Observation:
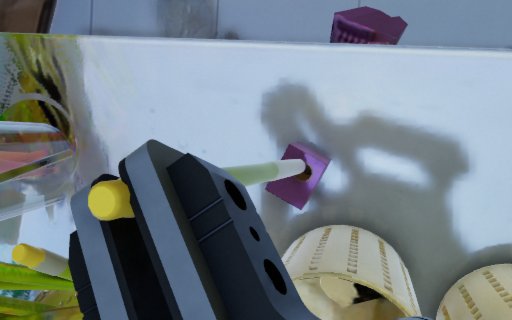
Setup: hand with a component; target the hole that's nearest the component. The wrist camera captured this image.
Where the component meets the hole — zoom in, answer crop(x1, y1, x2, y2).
crop(260, 120, 360, 220)
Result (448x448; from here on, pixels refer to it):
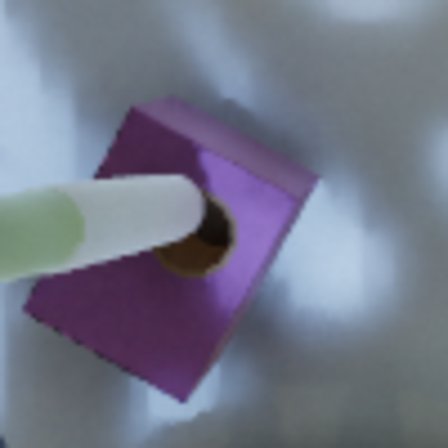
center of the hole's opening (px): x=193, y=233
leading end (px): x=174, y=206
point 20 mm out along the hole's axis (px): x=169, y=251
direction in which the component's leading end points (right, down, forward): [0.27, -0.02, 0.96]
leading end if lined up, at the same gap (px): x=183, y=240
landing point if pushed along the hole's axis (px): x=183, y=200
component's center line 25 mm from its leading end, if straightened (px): x=141, y=226

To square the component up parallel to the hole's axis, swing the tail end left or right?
right

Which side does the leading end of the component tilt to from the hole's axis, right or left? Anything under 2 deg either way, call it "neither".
right

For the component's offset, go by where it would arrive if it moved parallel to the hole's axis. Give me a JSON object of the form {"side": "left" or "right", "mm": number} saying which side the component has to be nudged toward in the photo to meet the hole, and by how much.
{"side": "right", "mm": 1.1}

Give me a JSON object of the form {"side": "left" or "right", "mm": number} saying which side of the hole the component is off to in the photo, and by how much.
{"side": "left", "mm": 1.1}

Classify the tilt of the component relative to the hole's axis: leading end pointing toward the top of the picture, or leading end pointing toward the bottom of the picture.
down

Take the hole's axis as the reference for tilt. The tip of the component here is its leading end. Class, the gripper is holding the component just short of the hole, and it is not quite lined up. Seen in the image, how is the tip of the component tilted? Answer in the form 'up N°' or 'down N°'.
down 3°

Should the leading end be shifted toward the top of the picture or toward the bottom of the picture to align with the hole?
down

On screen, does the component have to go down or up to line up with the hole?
Down
